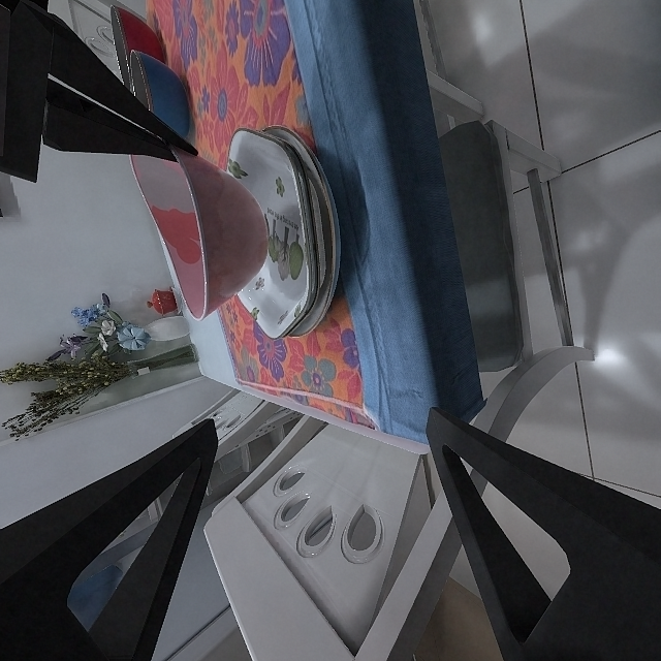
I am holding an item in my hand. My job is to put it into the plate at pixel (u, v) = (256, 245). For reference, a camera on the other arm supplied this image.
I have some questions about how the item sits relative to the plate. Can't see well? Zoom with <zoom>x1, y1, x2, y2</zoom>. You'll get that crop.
<zoom>60, 0, 460, 400</zoom>
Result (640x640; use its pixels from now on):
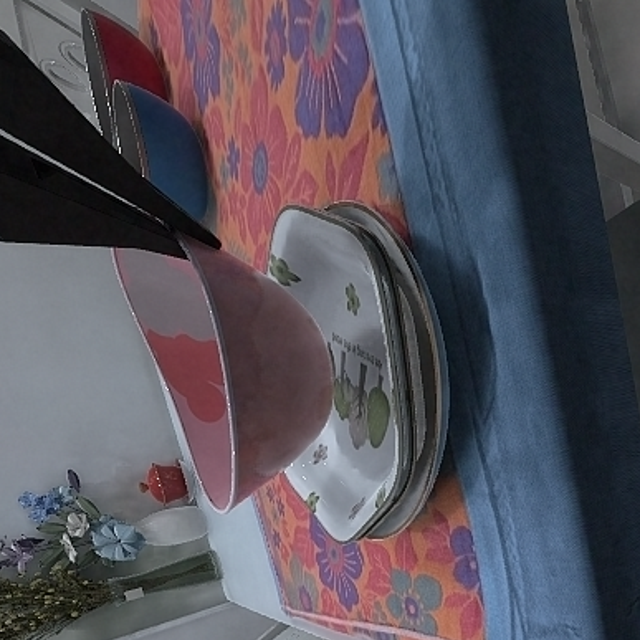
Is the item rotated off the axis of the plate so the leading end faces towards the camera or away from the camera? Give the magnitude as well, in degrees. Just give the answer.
away, 0.8°
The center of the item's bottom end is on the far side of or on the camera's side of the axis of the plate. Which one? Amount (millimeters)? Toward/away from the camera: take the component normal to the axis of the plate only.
Hard to tell from this view: probably between 8.0 mm to the camera's side and 4.0 mm to the far side. I'd look again from closer, or from another side.
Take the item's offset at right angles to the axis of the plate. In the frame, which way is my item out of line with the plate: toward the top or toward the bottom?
top
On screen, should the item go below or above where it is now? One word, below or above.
below
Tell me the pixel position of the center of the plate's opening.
[314, 392]
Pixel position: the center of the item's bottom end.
[307, 373]
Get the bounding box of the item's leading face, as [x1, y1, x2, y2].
[284, 311, 334, 431]
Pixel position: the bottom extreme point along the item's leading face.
[315, 431]
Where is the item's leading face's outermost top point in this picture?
[299, 311]
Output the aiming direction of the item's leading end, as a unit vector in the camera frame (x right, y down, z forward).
[0.77, -0.25, 0.59]
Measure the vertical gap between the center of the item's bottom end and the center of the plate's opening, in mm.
3.6 mm
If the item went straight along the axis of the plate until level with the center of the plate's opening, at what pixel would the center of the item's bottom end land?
[313, 373]
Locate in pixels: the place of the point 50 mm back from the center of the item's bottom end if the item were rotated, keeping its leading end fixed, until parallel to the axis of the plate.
[221, 376]
